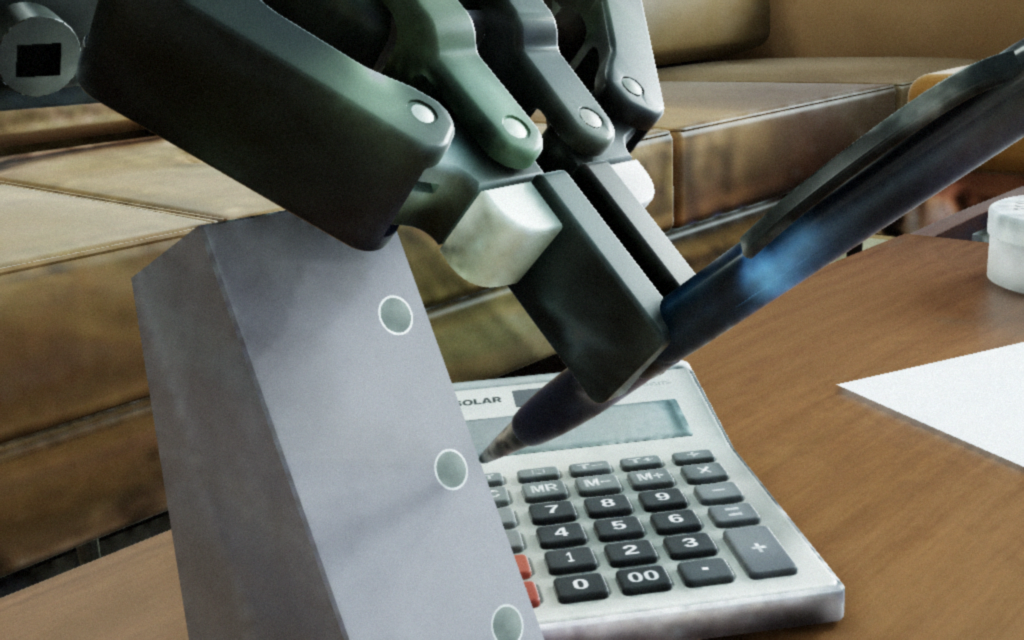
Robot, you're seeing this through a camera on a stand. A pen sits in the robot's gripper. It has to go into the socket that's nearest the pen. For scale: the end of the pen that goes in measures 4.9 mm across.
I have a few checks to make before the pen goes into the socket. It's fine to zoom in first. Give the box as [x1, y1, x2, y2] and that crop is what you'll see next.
[410, 300, 630, 520]
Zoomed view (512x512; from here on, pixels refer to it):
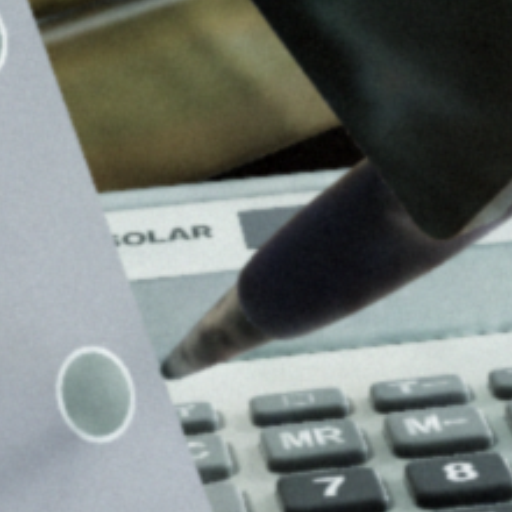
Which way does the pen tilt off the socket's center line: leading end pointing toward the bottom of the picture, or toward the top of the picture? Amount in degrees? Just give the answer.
12.5° down
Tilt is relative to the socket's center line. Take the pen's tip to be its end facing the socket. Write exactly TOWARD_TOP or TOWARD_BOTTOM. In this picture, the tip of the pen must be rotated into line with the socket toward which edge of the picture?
TOWARD_TOP
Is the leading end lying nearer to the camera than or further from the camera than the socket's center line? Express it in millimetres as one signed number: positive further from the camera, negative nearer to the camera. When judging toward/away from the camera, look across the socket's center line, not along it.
6.4
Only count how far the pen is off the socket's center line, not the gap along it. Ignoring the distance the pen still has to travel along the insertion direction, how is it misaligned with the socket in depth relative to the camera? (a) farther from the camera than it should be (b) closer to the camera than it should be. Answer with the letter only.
a
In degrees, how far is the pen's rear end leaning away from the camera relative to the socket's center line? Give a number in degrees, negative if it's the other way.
-1.0
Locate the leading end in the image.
(165, 373)
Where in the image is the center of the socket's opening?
(96, 394)
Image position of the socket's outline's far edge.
(128, 385)
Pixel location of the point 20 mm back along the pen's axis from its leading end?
(289, 286)
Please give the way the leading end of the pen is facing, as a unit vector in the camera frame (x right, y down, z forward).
[-0.55, 0.46, 0.70]
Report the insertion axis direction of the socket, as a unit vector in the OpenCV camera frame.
[-0.63, 0.26, 0.73]
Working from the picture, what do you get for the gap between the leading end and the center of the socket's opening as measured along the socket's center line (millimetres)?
2.5
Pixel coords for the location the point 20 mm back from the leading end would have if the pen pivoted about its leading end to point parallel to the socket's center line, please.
(309, 333)
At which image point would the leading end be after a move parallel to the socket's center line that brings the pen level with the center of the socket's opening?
(148, 377)
